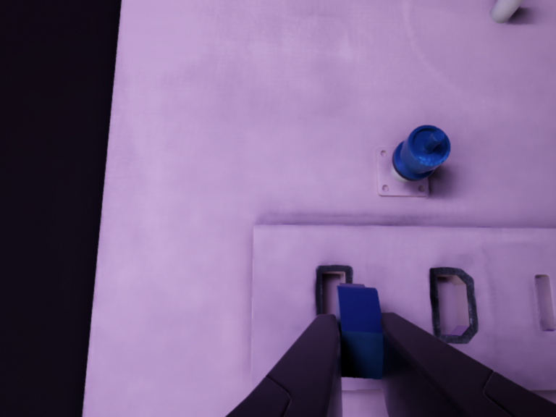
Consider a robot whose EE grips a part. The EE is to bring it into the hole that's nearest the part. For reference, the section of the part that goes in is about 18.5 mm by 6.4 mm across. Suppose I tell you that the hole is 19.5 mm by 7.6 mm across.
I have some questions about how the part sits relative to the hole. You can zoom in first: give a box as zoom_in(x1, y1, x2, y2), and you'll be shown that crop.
zoom_in(270, 237, 450, 417)
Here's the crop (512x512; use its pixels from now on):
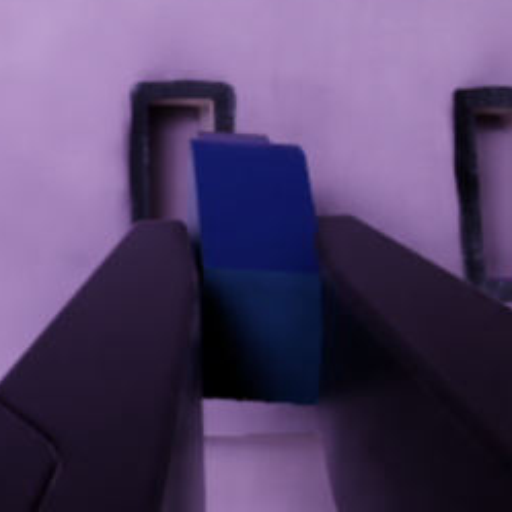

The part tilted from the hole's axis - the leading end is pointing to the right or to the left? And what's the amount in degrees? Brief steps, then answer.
Leading end at (226, 231)
20 mm back along its center line: (251, 308)
If it were straight, that would be at (277, 235)
The difference has a component of 26.5 px to the left
At about 12.83 px/mm, that's 26.5 / 12.83 = 2.1 mm
Its tail end leans asin(2.1 / 20) = 6° that way, so its leading end points to the right
Answer: Right, 6 deg

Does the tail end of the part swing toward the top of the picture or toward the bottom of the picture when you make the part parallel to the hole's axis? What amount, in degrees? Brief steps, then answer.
Leading end at (226, 231)
20 mm back along its center line: (251, 308)
If it were straight, that would be at (277, 235)
The difference has a component of 74.2 px toward the bottom of the picture
At about 13.42 px/mm, that's 74.2 / 13.42 = 5.5 mm
Its tail end leans asin(5.5 / 20) = 16° that way, so its leading end points toward the top of the picture
Answer: Up, 16 deg

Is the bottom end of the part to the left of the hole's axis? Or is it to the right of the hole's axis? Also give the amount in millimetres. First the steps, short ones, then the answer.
Leading end at (226, 231), hole at (182, 188)
Gap along the axis ≈ 18.5 mm
Pushed straight in, it lands at (191, 229)
Its miss has a component of 7.9 px to the right
Scale that way ≈ 9.31 px/mm
Offset = 7.9 / 9.31 = 0.8 mm
Answer: Right, 0.8 mm

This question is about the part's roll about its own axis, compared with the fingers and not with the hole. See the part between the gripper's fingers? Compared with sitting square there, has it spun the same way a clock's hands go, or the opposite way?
It has spun the same way as a clock's hands, by 6°.

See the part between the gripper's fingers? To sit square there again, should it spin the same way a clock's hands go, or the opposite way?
It should spin the opposite way to a clock's hands, by 6°.

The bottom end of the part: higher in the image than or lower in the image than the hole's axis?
Lower

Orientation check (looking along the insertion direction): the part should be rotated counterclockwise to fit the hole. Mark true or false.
True
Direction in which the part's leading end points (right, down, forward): [0.06, -0.06, 1.00]
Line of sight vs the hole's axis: 10 deg
